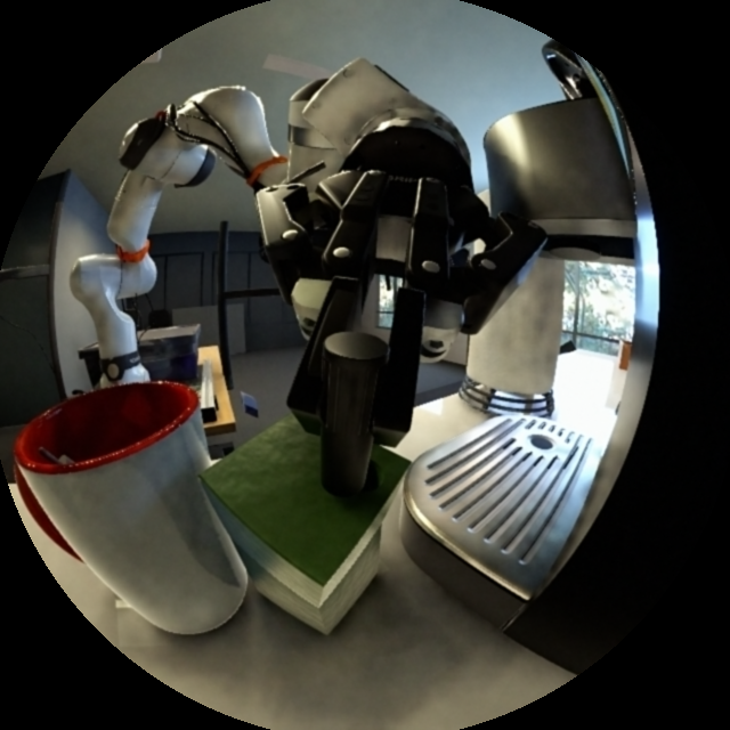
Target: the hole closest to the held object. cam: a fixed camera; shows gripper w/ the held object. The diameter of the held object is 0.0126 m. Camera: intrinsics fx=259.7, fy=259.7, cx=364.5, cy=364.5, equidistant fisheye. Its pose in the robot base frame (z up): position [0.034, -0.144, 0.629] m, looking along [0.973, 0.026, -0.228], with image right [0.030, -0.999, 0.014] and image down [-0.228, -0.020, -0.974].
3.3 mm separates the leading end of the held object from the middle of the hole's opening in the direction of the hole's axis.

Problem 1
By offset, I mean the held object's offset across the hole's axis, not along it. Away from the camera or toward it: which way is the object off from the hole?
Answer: toward

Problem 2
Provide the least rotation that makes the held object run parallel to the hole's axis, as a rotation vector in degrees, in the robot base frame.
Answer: [3, 0, 1]

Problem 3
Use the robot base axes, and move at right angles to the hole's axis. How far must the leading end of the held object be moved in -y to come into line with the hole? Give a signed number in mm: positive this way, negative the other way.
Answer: +5.9

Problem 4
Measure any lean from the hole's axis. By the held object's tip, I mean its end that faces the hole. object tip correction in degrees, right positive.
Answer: -3.2

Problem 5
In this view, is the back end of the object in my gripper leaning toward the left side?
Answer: Yes

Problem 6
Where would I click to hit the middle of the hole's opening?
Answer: (362, 473)

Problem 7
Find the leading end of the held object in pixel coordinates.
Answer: (342, 479)

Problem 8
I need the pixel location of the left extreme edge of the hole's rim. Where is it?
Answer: (340, 468)

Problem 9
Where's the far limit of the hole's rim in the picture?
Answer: (365, 457)

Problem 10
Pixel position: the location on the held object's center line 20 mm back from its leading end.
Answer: (347, 430)

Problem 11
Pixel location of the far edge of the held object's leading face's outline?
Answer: (347, 463)

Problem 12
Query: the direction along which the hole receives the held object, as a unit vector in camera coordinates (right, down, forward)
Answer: [-0.17, 0.86, 0.48]

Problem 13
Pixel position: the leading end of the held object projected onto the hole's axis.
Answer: (364, 467)

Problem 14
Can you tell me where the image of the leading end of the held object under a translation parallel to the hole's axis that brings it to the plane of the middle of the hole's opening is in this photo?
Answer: (341, 485)
